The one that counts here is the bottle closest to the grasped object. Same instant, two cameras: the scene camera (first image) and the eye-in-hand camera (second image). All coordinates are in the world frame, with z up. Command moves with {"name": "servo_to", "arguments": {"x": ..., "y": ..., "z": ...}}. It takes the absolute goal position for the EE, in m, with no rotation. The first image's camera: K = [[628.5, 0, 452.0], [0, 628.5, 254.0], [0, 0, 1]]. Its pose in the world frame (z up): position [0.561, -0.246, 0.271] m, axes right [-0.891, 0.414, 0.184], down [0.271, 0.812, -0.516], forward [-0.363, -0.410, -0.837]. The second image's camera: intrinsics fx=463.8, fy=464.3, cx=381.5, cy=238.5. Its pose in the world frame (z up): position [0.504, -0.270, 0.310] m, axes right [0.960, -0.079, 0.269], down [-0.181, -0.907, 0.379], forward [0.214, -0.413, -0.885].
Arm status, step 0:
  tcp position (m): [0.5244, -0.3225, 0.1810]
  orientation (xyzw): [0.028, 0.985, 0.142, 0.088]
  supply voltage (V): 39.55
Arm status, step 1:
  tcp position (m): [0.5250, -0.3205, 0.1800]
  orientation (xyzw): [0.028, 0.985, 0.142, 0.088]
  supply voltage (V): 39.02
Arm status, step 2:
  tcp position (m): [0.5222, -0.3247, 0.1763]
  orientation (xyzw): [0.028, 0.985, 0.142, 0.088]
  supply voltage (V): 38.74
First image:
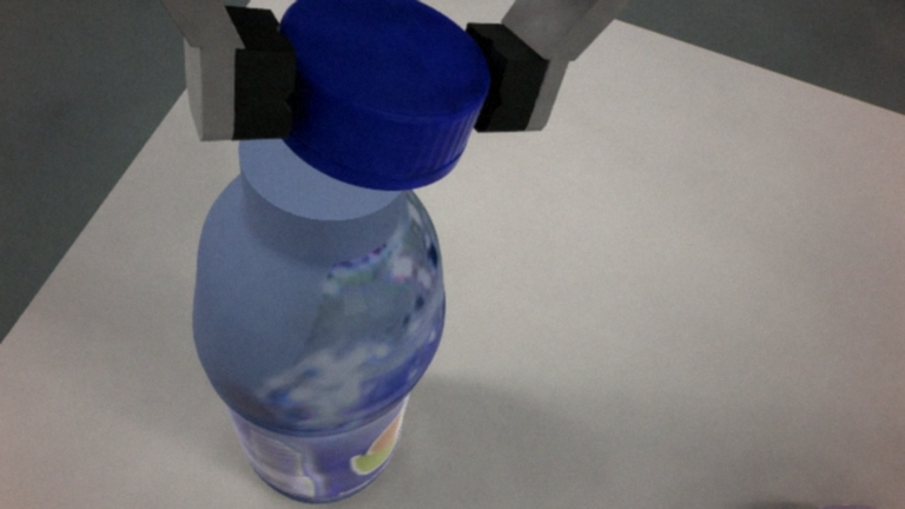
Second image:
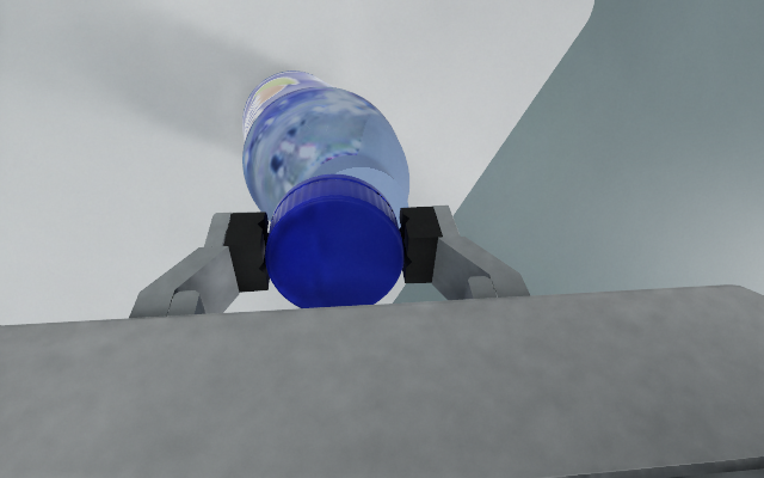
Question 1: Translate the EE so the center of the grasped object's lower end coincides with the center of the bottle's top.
{"name": "servo_to", "arguments": {"x": 0.5320, "y": -0.3227, "z": 0.1709}}
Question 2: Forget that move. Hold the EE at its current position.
{"name": "servo_to", "arguments": {"x": 0.5222, "y": -0.3247, "z": 0.1763}}
